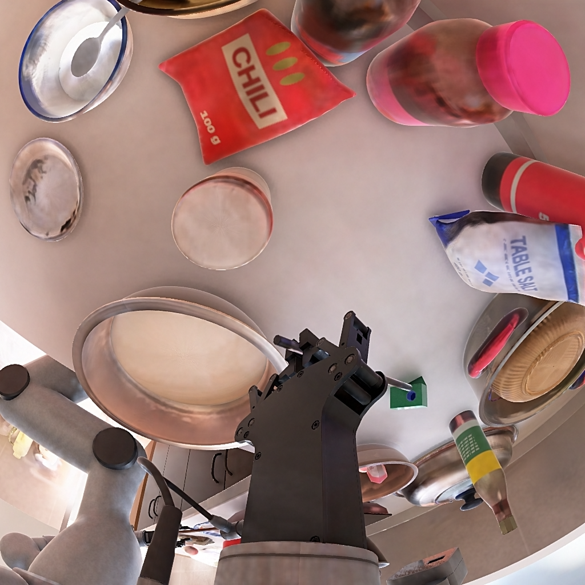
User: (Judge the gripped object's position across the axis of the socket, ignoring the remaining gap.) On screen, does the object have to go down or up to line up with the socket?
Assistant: Down

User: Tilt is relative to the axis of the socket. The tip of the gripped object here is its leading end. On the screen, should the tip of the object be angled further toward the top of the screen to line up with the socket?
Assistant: No
